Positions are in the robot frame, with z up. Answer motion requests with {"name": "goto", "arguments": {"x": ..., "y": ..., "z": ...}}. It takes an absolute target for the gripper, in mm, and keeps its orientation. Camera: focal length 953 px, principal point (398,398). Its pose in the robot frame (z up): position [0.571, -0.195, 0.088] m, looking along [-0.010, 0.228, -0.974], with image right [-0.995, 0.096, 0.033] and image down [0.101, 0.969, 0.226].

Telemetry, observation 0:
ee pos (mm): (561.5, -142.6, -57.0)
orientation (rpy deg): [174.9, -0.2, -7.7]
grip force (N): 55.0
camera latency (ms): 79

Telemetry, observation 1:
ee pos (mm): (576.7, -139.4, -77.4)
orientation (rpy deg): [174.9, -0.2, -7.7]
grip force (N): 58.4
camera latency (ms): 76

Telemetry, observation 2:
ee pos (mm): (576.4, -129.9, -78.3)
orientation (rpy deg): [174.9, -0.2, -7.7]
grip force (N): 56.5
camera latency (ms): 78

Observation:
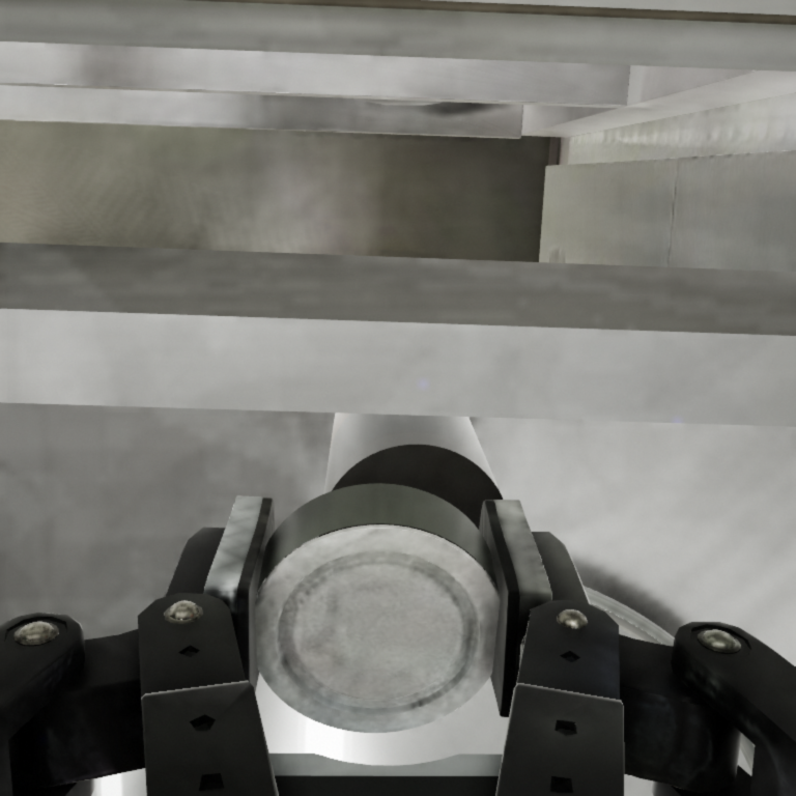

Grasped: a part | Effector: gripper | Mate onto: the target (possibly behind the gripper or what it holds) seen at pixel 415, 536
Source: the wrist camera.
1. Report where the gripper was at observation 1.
(576.7, -139.4, -77.4)
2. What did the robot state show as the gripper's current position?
(576.4, -129.9, -78.3)
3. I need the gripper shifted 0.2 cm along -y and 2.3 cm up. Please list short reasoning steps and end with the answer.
Now at (576.4, -129.9, -78.3)
Move by (0.0, -2.0, 23.0)
x: 576.4 + 0.0 = 576.4
y: -129.9 - 2.0 = -131.9
z: -78.3 + 23.0 = -55.3
=> {"name": "goto", "arguments": {"x": 576.4, "y": -131.9, "z": -55.3}}
